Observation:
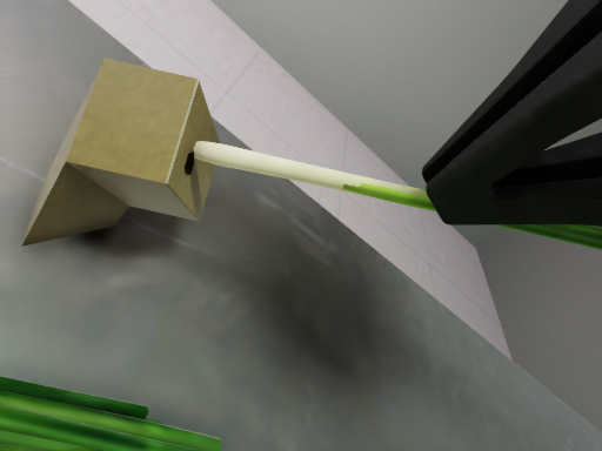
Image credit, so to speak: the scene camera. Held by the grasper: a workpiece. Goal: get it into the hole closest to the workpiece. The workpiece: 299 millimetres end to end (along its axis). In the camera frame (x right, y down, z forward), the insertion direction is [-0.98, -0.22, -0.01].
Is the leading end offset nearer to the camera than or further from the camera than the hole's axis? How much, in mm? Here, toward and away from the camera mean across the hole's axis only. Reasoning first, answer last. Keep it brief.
Leading end at (193, 148), hole at (189, 164)
Gap along the axis ≈ 1.0 mm
Pushed straight in, it lands at (190, 147)
Its miss has a component of 2.5 px nearer to the camera
Scale that way ≈ 1.0 px/mm
Offset = 2.5 / 1.0 = 2.5 mm
=> 2.5 mm nearer

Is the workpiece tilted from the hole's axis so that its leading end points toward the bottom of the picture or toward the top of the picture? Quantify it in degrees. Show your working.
Leading end at (193, 148)
50 mm back along its center line: (356, 184)
If it were straight, that would be at (356, 185)
The difference has a component of 0.7 px toward the top of the picture
At about 3.36 px/mm, that's 0.7 / 3.36 = 0.2 mm
Its back end leans asin(0.2 / 50) = 0° that way
=> 0 deg

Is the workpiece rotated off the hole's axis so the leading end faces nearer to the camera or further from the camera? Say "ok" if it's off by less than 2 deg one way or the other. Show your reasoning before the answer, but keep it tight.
If it were straight, the workpiece would be seen about 73° from end-on
It's seen about 73° from end-on
Its back end leans 73 - 73 = 0°
=> ok

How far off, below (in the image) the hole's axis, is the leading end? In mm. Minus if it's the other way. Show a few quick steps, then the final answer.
Leading end at (193, 148), hole at (189, 164)
Gap along the axis ≈ 1.0 mm
Pushed straight in, it lands at (190, 147)
Its miss has a component of 16.5 px toward the top of the picture
Scale that way ≈ 3.31 px/mm
Offset = 16.5 / 3.31 = 5.0 mm
=> -5.0

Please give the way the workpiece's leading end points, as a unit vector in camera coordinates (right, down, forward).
[-0.98, -0.21, 0.00]

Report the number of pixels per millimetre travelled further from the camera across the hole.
1.0

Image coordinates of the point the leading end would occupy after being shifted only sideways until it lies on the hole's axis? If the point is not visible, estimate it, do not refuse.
(192, 165)

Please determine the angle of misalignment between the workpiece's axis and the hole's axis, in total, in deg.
1
